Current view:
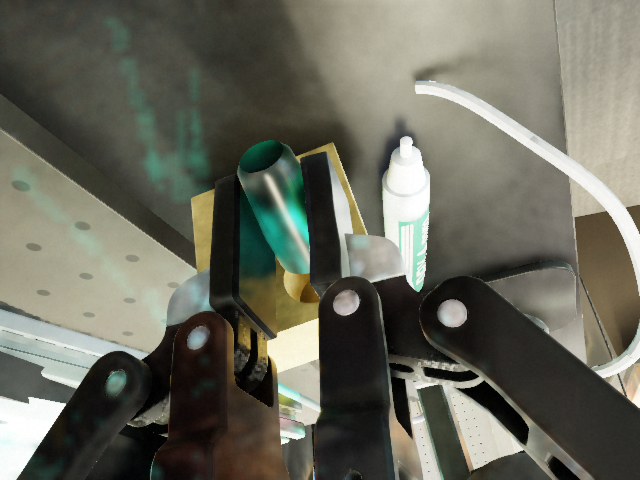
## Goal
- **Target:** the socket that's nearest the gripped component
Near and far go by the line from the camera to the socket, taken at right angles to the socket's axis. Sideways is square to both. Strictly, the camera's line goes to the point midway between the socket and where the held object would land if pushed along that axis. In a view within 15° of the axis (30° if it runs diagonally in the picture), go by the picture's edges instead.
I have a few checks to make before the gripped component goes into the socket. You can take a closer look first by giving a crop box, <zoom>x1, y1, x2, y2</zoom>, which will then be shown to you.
<zoom>170, 130, 420, 380</zoom>
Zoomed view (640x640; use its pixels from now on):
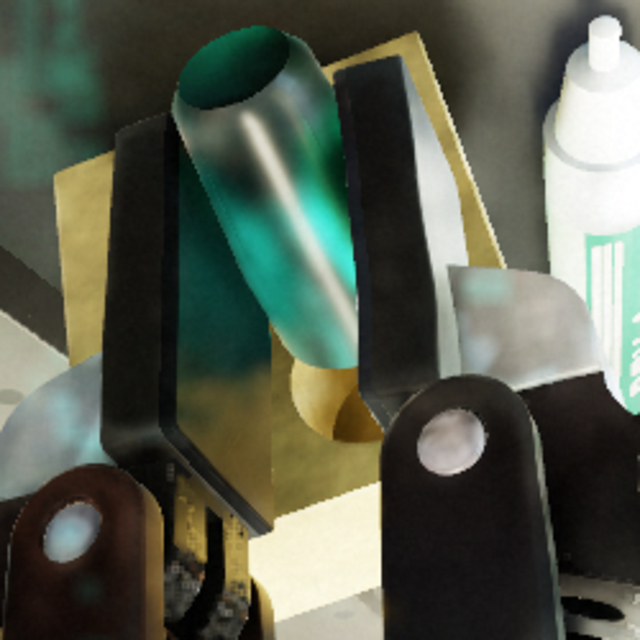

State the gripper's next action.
Swing the gripped component's tail end 7° closer to the camera, pivoting on its leading end. Shift the gripped component 2.1 mm left and 1.6 mm closer to the camera. Then slide it straight in.

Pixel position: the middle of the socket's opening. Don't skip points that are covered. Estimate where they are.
[370, 367]

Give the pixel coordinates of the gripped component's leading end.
[354, 303]

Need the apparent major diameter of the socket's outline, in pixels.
169 px

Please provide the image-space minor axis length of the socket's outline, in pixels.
137 px

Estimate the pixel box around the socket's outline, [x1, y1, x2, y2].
[291, 296, 452, 443]

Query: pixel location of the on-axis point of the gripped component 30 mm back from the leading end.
[242, 102]

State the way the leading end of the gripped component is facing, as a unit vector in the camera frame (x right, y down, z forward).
[0.33, 0.63, 0.70]

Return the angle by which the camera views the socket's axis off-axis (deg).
35°

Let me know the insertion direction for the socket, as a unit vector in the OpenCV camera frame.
[0.29, 0.54, 0.79]

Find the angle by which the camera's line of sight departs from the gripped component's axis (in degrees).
45°

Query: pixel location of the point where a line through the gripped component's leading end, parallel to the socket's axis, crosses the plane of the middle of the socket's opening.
[380, 348]
